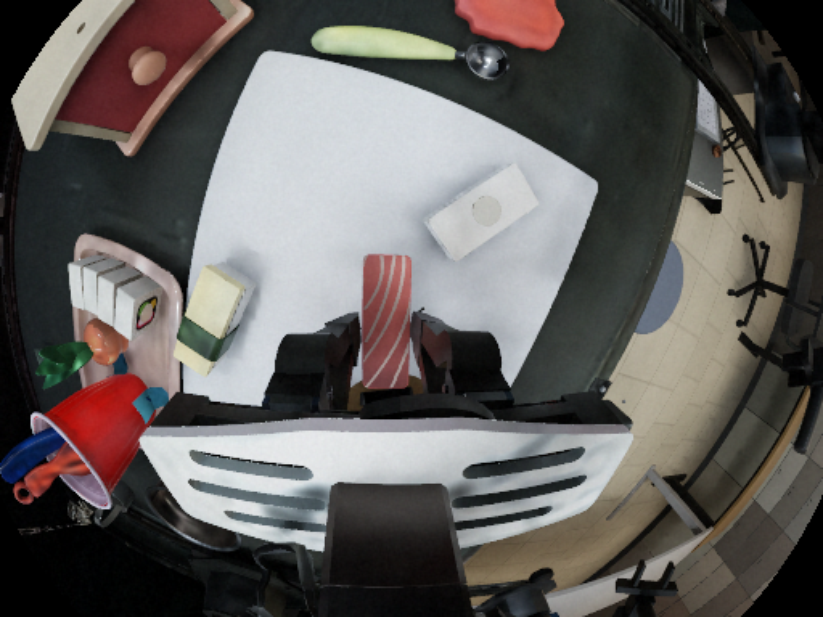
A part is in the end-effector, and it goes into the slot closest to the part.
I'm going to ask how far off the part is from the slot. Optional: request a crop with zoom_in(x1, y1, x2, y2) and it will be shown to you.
zoom_in(270, 210, 490, 430)
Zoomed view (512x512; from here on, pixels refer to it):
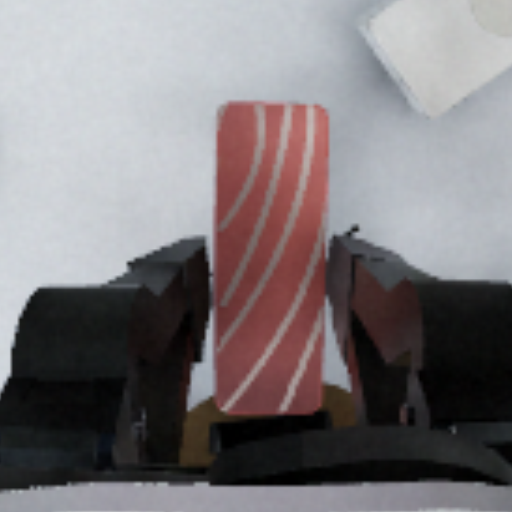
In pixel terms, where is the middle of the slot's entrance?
[270, 431]
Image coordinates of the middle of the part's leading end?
[268, 407]
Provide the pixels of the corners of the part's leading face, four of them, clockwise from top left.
[219, 399], [315, 399], [319, 414], [218, 414]
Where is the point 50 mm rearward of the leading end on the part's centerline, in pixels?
[270, 208]
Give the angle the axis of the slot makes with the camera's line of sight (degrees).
56°
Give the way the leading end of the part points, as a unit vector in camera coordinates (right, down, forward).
[-0.03, 0.99, 0.10]
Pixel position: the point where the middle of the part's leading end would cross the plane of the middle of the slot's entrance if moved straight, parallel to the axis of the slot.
[272, 432]
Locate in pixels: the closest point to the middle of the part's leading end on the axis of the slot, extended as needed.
[266, 406]
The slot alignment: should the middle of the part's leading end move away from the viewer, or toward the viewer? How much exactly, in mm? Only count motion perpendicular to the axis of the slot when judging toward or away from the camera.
Away, 0.6 mm
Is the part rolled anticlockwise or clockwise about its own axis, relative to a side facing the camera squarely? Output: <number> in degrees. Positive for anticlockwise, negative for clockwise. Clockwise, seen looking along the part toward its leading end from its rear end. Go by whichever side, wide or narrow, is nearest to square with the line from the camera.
2
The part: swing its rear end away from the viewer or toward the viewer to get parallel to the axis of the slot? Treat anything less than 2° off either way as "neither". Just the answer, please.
Toward
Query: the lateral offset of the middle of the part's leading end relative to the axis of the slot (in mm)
0.7 mm
